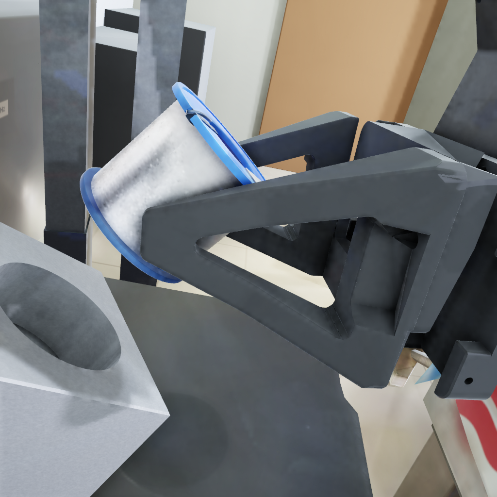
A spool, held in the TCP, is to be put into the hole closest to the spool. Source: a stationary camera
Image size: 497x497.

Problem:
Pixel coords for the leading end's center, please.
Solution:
(136, 226)
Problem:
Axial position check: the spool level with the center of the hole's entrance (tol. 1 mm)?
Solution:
No
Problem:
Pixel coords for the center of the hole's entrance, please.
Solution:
(62, 313)
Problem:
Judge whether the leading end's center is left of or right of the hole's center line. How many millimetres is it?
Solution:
Left, 1.9 mm
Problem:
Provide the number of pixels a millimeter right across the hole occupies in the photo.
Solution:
3.1
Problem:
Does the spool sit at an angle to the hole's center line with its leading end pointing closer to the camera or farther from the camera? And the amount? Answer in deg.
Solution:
Farther, 10 degrees
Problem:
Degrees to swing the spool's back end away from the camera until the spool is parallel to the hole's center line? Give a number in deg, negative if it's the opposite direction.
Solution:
10
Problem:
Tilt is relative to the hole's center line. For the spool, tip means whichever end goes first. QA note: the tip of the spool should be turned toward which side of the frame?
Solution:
Right
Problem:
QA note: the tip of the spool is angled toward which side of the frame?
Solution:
Left
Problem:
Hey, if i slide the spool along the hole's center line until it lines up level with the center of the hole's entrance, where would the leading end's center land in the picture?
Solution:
(61, 307)
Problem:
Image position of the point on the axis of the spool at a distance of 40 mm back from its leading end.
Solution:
(227, 148)
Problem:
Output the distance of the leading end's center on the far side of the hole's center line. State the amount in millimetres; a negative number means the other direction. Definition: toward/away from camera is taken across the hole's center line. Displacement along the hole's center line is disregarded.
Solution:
3.0
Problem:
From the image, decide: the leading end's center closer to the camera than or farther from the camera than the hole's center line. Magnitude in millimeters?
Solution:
Farther, 3.0 mm
